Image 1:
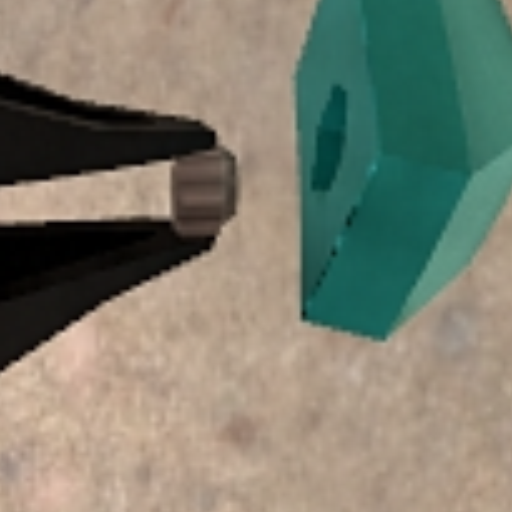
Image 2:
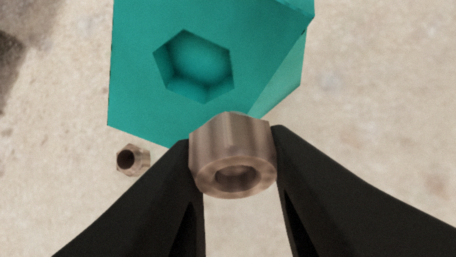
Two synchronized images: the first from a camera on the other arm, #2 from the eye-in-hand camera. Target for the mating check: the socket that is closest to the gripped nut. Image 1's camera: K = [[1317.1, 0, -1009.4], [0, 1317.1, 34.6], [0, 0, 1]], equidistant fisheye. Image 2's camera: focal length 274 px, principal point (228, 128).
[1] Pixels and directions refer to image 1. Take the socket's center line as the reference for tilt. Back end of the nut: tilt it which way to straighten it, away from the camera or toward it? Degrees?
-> Toward the camera, 5°
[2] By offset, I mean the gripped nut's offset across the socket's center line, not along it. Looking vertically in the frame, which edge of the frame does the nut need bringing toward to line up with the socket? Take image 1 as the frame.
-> The top edge
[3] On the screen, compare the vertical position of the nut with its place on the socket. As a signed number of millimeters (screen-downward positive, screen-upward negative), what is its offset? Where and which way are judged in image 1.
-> +13 mm
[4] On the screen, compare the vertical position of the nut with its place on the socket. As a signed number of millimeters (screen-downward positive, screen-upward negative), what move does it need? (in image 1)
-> -13 mm
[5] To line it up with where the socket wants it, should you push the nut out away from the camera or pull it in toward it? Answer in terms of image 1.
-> Pull in
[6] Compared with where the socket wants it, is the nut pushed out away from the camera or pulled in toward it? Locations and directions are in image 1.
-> Pushed out
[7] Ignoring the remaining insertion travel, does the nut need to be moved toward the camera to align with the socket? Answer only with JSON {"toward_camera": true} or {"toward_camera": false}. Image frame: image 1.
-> {"toward_camera": true}
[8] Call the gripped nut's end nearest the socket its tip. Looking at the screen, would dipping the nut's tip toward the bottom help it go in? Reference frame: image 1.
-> Yes
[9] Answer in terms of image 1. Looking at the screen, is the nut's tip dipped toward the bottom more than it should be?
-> No
